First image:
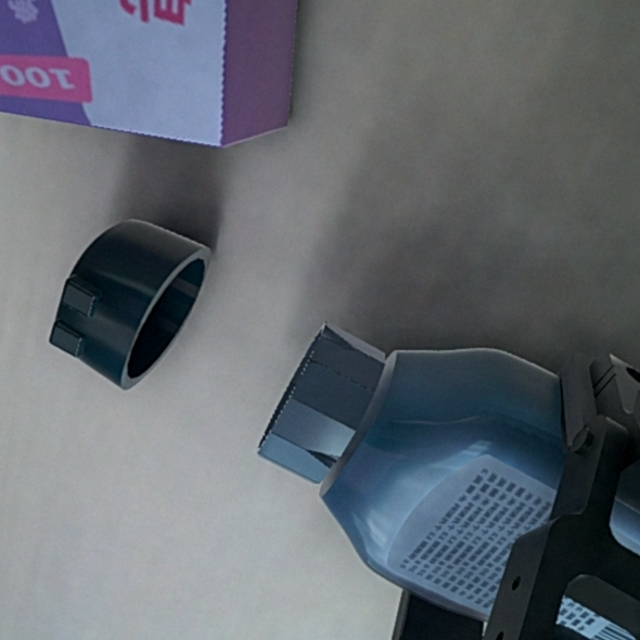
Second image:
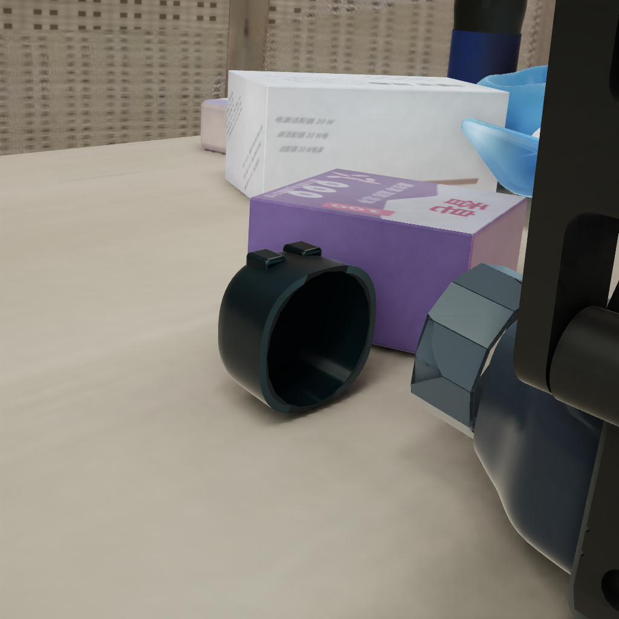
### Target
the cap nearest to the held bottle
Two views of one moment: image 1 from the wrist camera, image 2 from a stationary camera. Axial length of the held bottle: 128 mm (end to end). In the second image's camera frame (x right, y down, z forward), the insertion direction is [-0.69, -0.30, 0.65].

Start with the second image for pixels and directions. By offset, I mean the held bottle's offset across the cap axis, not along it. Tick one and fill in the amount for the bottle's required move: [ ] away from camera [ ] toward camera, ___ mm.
Toward camera, 1.4 mm
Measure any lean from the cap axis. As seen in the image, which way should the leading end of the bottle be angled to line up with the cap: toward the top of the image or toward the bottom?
bottom
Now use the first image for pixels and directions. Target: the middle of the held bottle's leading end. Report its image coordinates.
(289, 387)
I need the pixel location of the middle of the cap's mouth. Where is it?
(167, 318)
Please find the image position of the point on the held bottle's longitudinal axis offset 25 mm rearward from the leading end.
(382, 436)
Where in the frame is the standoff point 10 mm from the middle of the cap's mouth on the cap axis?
(203, 338)
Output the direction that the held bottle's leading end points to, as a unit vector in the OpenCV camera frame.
[-0.86, -0.48, -0.16]
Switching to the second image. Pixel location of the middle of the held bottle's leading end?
(463, 337)
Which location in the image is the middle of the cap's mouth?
(321, 339)
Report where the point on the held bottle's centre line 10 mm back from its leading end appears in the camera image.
(500, 357)
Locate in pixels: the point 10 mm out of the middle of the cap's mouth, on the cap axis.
(351, 353)
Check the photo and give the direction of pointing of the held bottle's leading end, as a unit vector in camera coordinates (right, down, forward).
[-0.66, -0.38, 0.64]
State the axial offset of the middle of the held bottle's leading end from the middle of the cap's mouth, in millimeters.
35.5
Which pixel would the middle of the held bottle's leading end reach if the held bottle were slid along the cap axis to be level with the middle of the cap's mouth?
(346, 290)
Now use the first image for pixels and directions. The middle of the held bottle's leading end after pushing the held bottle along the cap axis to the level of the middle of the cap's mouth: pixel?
(155, 312)
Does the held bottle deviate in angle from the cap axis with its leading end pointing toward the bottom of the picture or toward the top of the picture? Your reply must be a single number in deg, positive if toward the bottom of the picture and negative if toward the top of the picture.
1
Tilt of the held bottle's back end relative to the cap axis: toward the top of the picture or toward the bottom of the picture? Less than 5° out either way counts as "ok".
ok
